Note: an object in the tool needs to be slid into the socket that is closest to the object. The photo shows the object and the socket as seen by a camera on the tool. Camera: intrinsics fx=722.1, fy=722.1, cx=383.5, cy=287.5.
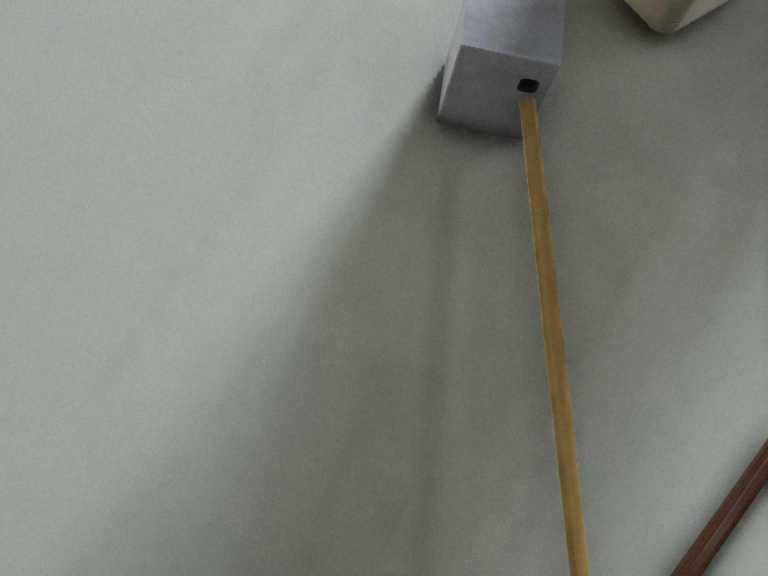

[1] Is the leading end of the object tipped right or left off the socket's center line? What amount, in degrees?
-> 9 deg left
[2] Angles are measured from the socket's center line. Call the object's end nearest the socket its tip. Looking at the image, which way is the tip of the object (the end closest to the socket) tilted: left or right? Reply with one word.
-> left
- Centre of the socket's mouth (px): (528, 85)
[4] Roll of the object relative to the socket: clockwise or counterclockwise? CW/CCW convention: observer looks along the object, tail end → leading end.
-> Counterclockwise
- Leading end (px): (527, 102)
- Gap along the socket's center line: 9 mm
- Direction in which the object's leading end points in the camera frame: [0.01, -0.88, 0.48]
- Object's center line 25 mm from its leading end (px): (533, 153)
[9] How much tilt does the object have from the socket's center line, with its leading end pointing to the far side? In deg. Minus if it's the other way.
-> 4
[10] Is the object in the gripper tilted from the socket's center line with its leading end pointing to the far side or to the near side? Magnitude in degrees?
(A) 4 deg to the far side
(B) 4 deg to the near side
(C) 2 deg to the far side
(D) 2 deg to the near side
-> A
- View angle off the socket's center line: 50 deg
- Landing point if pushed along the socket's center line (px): (529, 85)
